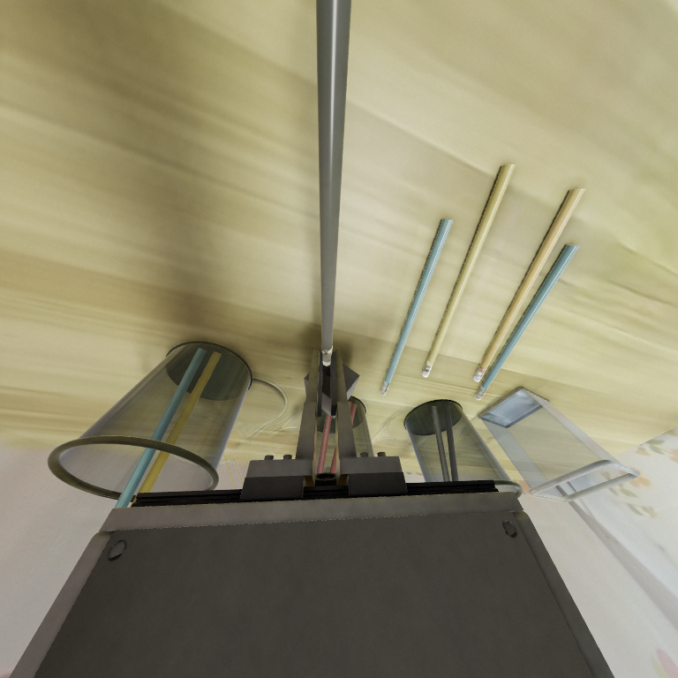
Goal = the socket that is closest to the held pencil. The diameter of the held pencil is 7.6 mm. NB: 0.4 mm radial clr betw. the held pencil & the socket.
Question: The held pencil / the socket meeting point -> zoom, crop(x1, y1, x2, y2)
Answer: crop(280, 320, 380, 420)
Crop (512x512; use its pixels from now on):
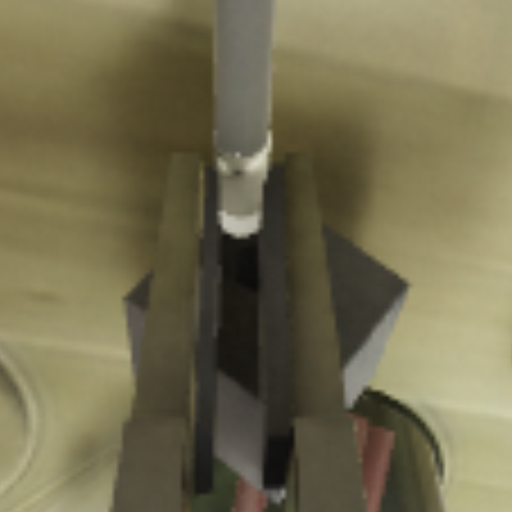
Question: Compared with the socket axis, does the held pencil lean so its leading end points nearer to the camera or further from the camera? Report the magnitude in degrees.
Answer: 0 degrees
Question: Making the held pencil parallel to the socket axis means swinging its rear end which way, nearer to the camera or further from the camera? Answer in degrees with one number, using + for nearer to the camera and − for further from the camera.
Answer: 0
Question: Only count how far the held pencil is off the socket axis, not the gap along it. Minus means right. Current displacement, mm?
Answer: 3 mm
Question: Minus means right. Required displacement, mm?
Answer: -3 mm
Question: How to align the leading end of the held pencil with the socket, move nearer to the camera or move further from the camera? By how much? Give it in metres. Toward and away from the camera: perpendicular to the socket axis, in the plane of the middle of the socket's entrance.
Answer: Further, 0.001 m
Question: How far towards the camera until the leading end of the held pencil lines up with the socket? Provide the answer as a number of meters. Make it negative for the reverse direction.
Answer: -0.001
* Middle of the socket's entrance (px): (257, 267)
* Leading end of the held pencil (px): (240, 219)
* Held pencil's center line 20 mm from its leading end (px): (242, 147)
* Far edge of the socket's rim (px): (259, 244)
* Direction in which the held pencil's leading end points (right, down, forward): [-0.06, 0.59, 0.80]
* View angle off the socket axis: 26 degrees
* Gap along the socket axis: 0.018 m
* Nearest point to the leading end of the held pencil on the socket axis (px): (263, 214)
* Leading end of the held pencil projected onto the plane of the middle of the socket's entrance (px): (236, 271)
